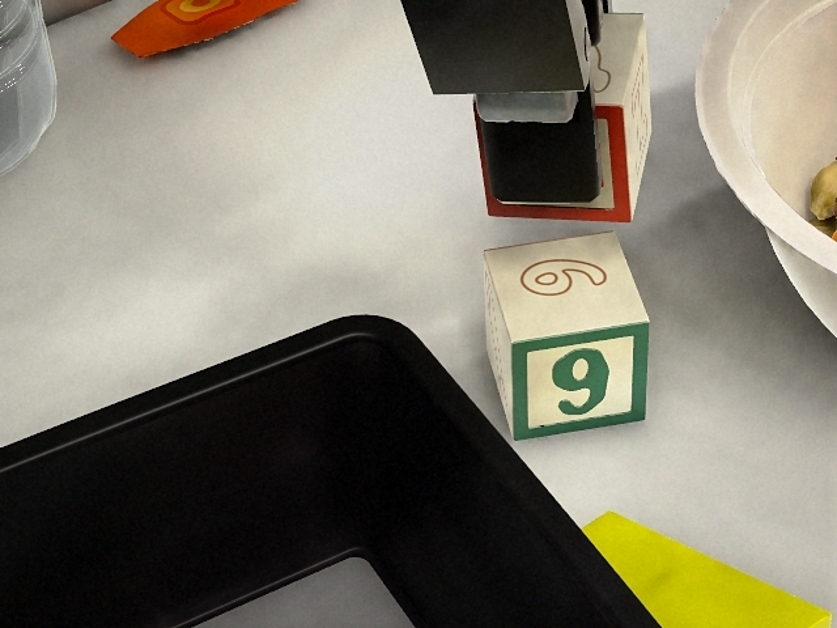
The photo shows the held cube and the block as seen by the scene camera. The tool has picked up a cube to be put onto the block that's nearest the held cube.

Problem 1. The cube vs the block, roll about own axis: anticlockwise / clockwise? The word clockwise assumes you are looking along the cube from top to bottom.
clockwise
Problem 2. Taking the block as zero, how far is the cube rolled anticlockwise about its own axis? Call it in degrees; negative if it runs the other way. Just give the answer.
-22
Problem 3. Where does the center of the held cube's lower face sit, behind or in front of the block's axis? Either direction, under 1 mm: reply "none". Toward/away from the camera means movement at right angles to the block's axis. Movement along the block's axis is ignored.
behind
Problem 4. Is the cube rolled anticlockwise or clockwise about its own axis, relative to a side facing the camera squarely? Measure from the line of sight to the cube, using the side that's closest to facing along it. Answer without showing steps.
clockwise
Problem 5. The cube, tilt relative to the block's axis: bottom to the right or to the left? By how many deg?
right, 5°
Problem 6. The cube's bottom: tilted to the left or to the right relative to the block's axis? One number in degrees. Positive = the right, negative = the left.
5
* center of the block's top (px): [564, 284]
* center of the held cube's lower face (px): [571, 172]
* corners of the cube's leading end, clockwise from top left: [514, 124], [652, 128], [632, 223], [487, 217]
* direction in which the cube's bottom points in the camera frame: [0.13, 0.72, 0.68]
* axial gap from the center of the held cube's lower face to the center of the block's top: 24.7 mm
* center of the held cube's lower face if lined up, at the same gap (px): [564, 194]
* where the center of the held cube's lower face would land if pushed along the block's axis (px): [570, 262]
